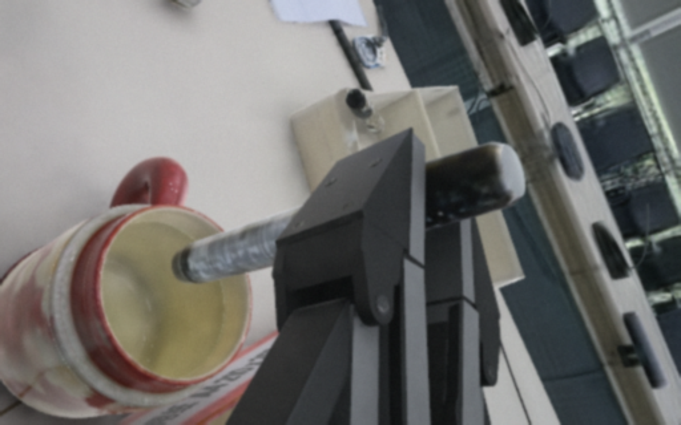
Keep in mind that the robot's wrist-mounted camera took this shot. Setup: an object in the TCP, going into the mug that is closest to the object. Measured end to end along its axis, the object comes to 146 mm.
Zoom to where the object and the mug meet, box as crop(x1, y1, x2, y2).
crop(40, 5, 460, 425)
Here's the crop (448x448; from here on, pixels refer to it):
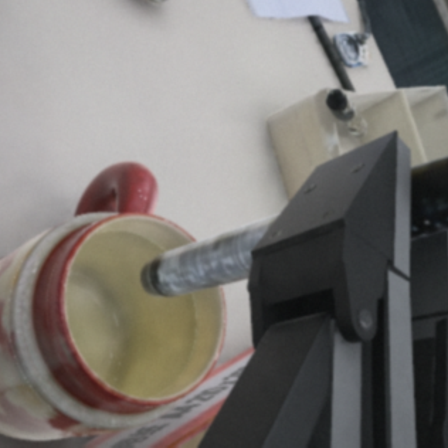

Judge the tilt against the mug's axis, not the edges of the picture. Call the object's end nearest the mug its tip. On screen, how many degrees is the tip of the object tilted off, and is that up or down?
4°, up

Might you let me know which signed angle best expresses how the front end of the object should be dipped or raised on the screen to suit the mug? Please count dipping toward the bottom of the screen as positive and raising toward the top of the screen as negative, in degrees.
+4°

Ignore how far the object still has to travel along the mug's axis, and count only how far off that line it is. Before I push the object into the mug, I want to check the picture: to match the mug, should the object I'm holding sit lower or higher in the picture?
lower

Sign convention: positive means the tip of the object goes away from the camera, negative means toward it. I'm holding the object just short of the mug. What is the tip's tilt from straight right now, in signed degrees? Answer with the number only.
6

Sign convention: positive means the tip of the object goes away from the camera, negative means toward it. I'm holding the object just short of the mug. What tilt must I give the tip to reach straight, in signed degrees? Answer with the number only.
-6

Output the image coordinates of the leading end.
(155, 278)

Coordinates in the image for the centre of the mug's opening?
(155, 303)

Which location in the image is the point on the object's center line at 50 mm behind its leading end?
(235, 255)

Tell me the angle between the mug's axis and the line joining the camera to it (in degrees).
37°

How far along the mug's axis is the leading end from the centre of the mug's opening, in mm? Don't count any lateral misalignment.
4.2 mm

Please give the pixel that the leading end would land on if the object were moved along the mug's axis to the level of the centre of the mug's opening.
(149, 281)
